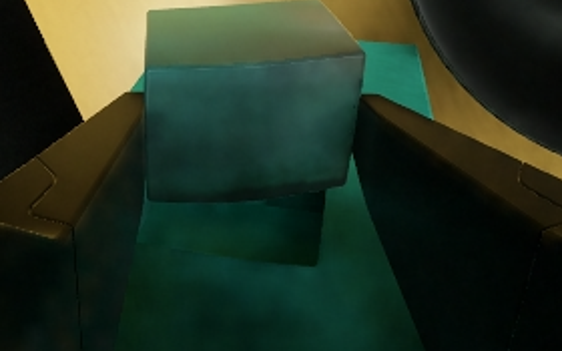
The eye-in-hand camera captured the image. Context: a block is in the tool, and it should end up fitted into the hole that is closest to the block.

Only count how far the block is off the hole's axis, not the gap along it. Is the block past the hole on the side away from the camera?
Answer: No
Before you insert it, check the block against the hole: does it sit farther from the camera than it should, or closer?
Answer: Closer
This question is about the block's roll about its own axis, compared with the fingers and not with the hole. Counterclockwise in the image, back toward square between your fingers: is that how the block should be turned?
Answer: No
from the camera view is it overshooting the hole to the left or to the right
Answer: to the right
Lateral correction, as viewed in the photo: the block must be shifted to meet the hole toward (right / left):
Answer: Left
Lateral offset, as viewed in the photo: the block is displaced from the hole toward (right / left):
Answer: Right
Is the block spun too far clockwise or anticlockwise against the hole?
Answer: anticlockwise
